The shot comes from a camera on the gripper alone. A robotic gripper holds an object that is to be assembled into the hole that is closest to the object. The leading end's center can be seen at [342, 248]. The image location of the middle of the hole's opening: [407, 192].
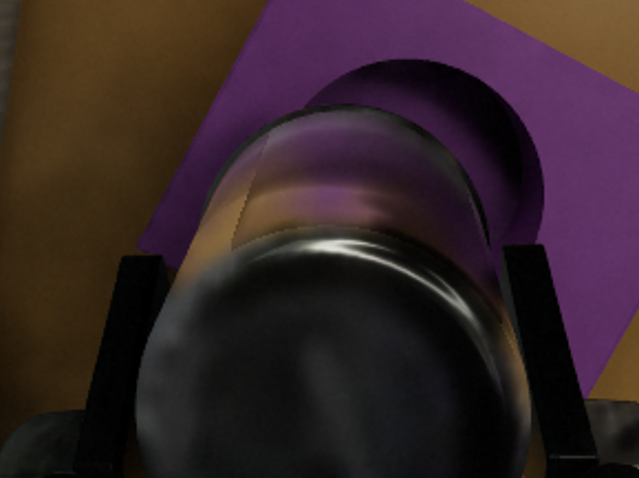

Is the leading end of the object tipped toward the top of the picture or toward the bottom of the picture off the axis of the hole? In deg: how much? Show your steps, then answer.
Leading end at [342, 248]
50 mm back along its center line: [337, 320]
If it were straight, that would be at [331, 323]
The difference has a component of 2.9 px toward the top of the picture
At about 5.72 px/mm, that's 2.9 / 5.72 = 0.5 mm
Its tail end leans asin(0.5 / 50) = 1° that way, so its leading end points toward the bottom of the picture
Answer: 1 degree down

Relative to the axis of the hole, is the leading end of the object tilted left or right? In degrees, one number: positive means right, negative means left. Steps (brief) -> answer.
Leading end at [342, 248]
50 mm back along its center line: [337, 320]
If it were straight, that would be at [331, 323]
The difference has a component of 5.9 px right
At about 5.75 px/mm, that's 5.9 / 5.75 = 1.0 mm
Its tail end leans asin(1.0 / 50) = 1° that way, so its leading end points left
Answer: -1

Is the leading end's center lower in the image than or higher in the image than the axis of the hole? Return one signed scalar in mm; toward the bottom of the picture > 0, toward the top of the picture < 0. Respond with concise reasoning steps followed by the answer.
Leading end at [342, 248], hole at [407, 192]
Gap along the axis ≈ 21.5 mm
Pushed straight in, it lands at [345, 226]
Its miss has a component of 34.6 px toward the bottom of the picture
Scale that way ≈ 3.95 px/mm
Offset = 34.6 / 3.95 = 8.8 mm
Answer: 8.8
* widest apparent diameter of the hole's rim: 271 px
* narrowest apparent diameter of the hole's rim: 264 px
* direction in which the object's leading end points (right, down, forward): [0.06, 0.00, 1.00]
